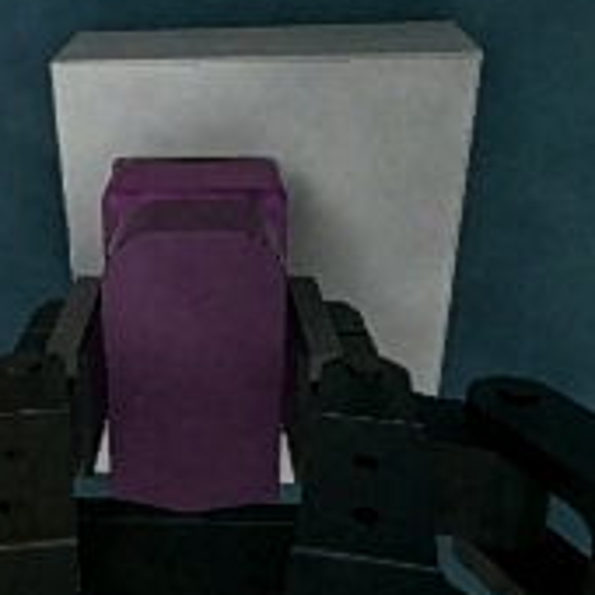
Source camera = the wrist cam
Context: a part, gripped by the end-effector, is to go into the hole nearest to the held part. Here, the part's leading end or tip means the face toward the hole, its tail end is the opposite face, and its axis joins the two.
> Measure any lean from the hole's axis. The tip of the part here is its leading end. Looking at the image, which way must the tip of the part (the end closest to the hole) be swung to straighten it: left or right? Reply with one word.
right
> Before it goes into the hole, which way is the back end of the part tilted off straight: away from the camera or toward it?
The back end is tilted 8° toward the camera.
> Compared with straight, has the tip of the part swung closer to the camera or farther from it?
farther
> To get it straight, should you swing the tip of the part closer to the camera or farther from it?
closer
